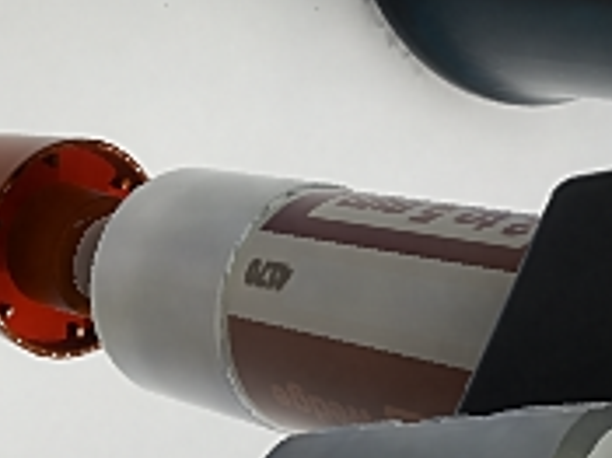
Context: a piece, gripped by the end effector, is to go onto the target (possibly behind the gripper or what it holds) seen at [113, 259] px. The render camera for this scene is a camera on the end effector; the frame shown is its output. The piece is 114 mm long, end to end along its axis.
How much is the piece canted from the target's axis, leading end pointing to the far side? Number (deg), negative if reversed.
4
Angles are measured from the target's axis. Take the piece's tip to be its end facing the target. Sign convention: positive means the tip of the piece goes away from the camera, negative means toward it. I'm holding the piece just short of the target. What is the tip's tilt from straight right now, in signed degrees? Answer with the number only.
4
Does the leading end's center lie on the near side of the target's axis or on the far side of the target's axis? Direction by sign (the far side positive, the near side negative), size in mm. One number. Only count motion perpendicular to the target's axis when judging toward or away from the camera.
-0.3
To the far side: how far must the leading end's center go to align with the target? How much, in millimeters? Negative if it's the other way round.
0.3
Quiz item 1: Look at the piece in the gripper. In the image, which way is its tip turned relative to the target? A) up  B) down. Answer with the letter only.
B
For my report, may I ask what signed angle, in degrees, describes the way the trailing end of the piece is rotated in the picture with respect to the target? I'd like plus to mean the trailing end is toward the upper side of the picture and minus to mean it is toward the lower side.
+2°
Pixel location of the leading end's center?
[185, 281]
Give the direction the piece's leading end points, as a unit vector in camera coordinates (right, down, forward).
[-0.57, -0.03, 0.82]
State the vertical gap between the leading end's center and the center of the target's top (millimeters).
10.3
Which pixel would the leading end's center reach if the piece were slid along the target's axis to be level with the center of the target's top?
[109, 259]
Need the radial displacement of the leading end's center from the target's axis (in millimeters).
0.3
